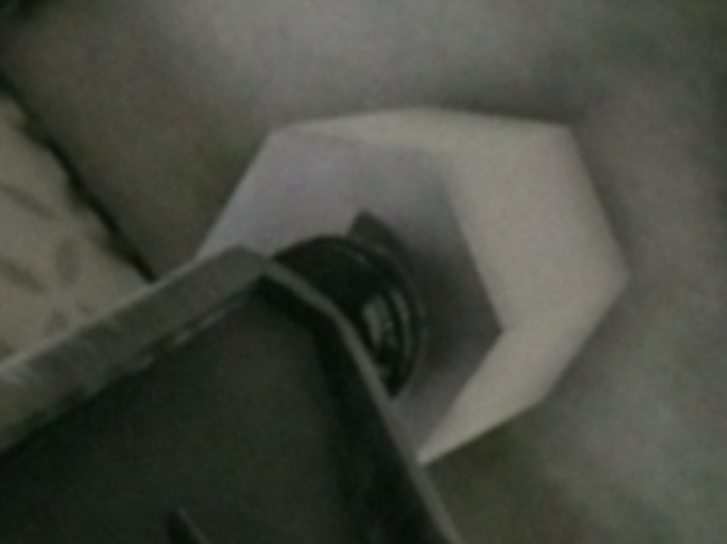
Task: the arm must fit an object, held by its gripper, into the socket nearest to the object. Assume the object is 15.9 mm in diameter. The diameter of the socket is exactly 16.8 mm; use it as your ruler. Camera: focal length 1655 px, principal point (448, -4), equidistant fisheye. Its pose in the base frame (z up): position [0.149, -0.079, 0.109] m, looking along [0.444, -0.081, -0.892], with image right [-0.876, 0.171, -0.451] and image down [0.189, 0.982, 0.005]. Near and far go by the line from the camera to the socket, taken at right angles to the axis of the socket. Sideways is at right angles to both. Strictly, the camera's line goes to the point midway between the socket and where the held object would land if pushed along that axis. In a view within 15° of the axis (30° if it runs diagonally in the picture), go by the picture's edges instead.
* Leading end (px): (344, 322)
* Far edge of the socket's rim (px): (263, 324)
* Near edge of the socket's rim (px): (419, 271)
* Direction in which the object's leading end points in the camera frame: [0.42, -0.08, 0.90]
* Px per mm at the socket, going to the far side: 9.7
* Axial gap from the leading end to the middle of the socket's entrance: 1.6 mm
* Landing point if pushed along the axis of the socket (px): (353, 318)
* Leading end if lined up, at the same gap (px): (329, 302)

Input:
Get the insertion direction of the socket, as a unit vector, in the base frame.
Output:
[0.00, 0.00, -1.00]

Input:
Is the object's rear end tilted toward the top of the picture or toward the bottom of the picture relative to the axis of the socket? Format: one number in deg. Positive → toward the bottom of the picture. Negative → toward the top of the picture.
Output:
+5

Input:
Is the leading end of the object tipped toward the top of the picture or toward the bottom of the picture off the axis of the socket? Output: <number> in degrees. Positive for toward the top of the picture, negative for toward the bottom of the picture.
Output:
+5

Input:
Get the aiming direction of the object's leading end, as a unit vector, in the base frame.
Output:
[0.02, -0.08, -1.00]

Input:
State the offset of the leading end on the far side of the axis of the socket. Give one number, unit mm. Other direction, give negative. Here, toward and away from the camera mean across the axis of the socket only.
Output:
-0.8

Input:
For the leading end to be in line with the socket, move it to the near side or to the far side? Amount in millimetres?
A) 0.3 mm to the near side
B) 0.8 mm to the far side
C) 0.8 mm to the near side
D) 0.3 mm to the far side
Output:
B

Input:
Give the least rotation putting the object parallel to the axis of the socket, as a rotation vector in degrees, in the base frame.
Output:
[5, 1, 0]

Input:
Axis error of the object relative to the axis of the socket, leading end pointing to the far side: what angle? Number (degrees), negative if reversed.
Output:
0

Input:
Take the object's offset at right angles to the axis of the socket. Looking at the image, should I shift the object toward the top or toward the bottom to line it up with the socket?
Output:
Shift it toward the top of the image.

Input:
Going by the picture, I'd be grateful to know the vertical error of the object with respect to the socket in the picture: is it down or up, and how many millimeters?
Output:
Down, 2.0 mm

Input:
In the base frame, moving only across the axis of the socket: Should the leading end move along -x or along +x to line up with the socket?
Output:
+x
